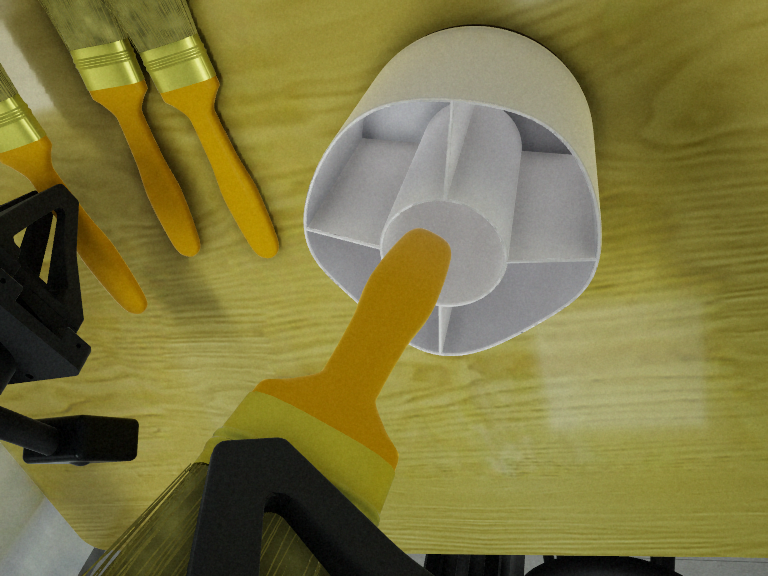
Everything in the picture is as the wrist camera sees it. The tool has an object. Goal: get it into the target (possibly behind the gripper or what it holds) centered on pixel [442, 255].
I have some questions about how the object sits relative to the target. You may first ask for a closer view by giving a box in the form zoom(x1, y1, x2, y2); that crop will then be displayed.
zoom(190, 70, 600, 480)
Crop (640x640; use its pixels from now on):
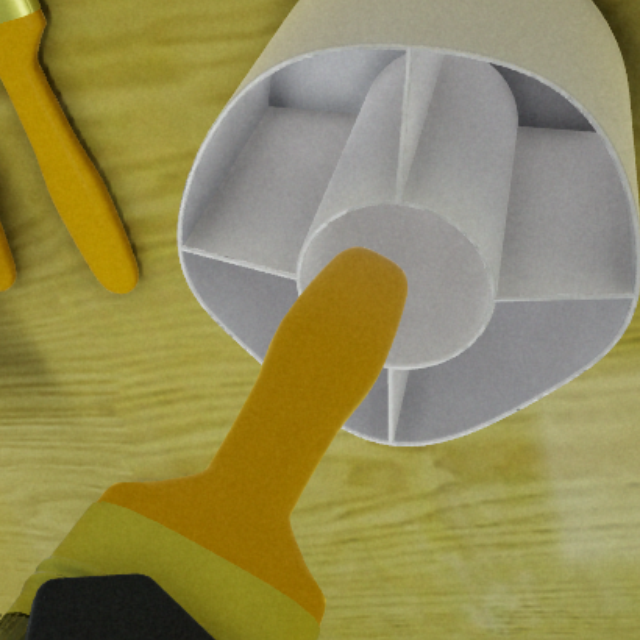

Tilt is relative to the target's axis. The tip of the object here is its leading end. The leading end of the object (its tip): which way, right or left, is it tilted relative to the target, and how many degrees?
Right, 5°

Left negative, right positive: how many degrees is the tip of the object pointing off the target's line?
5°

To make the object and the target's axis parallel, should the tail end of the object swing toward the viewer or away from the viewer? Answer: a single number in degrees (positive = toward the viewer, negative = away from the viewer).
-7

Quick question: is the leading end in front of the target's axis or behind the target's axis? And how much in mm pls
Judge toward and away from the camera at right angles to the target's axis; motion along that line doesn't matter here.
In front, 17.2 mm

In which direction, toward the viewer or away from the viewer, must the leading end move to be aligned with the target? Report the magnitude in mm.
Away, 17.2 mm

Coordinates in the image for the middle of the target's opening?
(393, 290)

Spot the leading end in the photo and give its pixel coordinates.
(378, 262)

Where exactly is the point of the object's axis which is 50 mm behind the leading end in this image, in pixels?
(323, 360)

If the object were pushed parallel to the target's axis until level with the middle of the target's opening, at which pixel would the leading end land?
(389, 228)
